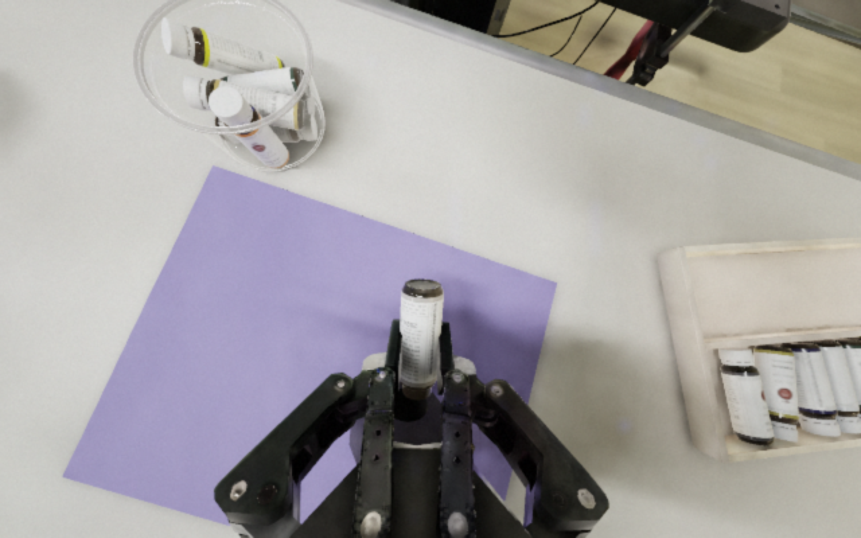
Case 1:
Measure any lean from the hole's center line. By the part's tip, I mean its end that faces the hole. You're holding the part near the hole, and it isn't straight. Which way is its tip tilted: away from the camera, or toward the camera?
toward
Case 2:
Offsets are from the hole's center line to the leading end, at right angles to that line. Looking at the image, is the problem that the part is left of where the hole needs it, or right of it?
It's right of it.
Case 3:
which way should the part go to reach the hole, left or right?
left
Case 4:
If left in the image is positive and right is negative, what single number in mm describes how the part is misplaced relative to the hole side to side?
-5 mm
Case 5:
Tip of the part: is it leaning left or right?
Right.
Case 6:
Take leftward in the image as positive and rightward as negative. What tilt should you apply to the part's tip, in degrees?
6°
